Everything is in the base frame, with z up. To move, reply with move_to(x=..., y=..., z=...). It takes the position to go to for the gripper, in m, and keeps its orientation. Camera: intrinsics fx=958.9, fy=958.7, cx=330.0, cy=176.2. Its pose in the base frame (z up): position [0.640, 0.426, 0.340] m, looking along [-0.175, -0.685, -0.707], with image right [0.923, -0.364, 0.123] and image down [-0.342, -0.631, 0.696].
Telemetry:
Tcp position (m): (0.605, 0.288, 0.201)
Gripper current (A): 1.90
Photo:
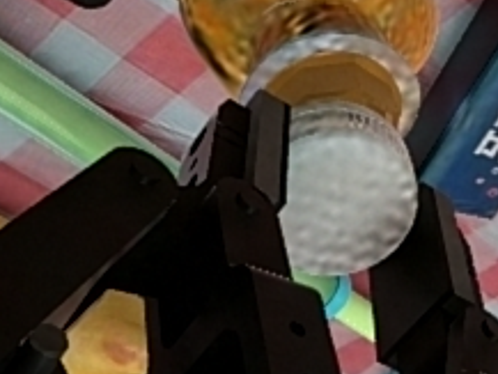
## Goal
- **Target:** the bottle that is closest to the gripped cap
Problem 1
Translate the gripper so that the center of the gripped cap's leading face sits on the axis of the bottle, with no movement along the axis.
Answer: move_to(x=0.608, y=0.287, z=0.201)

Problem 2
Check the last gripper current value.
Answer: 1.90 A
